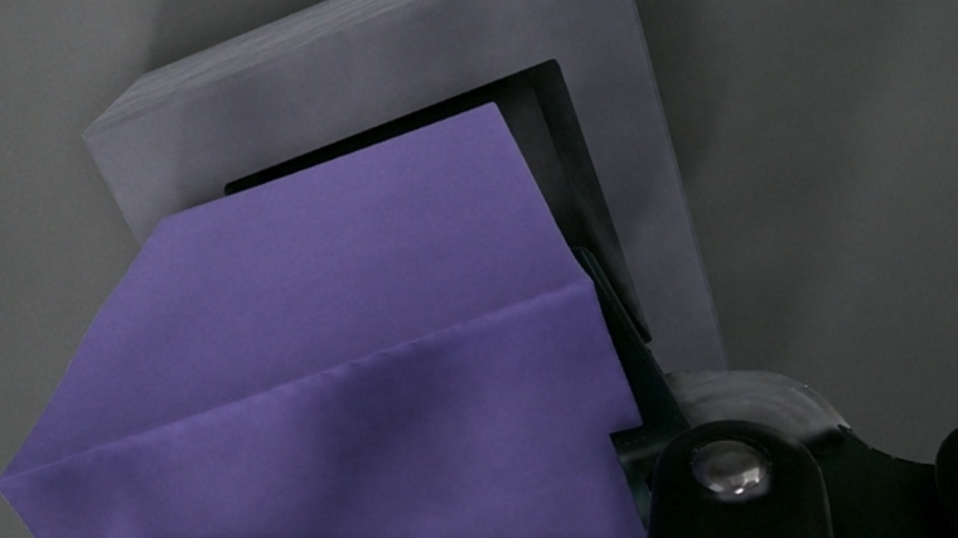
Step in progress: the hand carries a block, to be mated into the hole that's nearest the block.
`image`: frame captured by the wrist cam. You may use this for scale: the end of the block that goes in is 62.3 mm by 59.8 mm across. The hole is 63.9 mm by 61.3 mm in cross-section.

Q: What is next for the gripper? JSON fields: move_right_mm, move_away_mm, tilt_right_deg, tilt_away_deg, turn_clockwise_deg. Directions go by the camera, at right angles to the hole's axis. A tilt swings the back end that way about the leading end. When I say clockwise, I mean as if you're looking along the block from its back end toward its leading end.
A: {"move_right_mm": 11.9, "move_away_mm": -0.9, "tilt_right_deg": 5, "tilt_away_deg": 1, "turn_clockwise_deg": 0}
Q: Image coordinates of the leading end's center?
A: (384, 307)
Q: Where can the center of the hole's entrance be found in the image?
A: (443, 268)
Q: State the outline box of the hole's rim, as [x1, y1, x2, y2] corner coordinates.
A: [220, 53, 653, 449]
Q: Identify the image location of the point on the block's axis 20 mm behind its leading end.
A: (383, 373)
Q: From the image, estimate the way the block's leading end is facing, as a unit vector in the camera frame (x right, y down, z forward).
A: [0.07, -0.34, 0.94]
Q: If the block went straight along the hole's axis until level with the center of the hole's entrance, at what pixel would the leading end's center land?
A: (381, 287)
